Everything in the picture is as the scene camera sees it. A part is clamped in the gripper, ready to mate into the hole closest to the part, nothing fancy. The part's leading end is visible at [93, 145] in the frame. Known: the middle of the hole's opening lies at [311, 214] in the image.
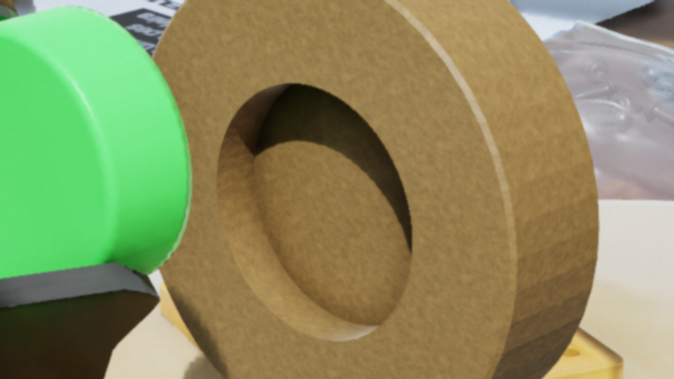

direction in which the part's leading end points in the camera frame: [0.60, -0.29, 0.75]
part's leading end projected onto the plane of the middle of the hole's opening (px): [277, 94]
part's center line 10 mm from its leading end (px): [26, 164]
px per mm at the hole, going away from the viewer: 5.3
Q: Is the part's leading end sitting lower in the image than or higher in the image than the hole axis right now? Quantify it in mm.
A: higher, 16.1 mm
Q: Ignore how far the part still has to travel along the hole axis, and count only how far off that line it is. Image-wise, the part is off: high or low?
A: High
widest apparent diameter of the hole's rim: 266 px
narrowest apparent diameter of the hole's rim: 183 px
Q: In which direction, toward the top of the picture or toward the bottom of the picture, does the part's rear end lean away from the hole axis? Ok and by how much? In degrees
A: 0°
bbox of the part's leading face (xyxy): [2, 5, 192, 280]
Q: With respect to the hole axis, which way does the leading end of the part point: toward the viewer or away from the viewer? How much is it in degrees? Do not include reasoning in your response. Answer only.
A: toward, 1°
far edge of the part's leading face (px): [14, 173]
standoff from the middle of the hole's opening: 31.0 mm
